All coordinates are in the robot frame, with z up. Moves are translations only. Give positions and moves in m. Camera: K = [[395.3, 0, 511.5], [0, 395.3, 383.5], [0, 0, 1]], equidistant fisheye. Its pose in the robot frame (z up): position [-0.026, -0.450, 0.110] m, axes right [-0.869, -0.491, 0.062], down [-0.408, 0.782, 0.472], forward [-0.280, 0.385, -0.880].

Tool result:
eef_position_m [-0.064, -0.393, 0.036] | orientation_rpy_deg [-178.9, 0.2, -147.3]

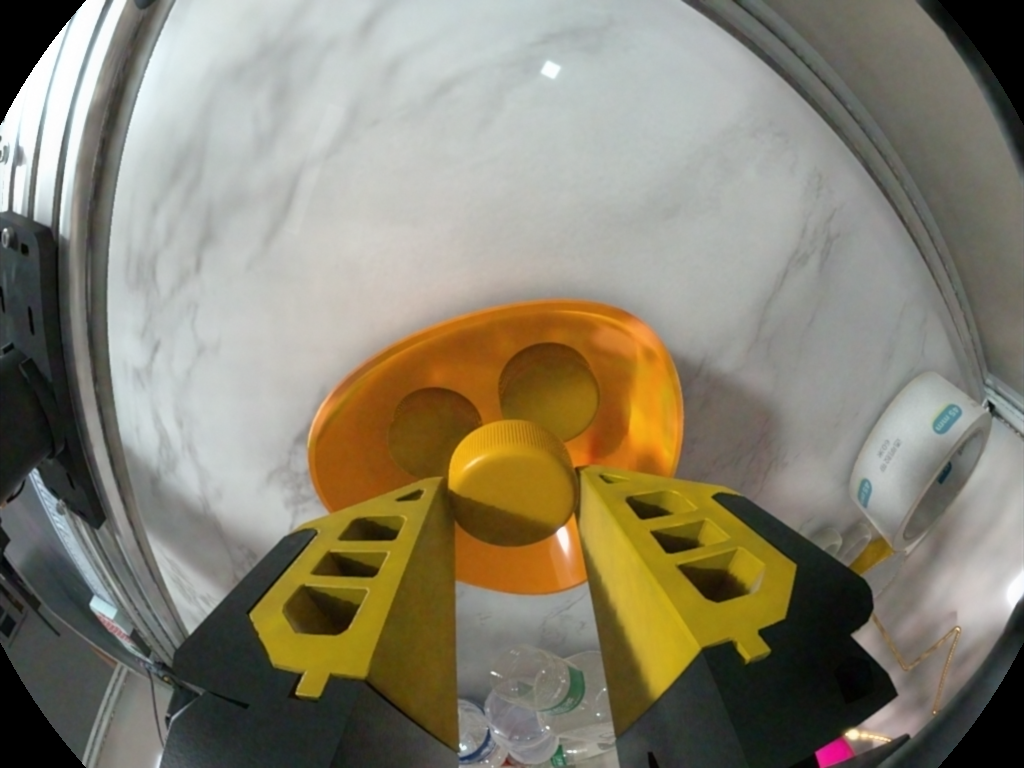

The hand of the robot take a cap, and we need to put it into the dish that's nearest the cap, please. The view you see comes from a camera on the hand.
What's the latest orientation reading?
[-178.9, 0.2, -147.3]

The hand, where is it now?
[-0.064, -0.393, 0.036]

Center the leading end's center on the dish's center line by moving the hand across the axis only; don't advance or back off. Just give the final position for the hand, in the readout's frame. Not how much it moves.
[-0.071, -0.382, 0.036]
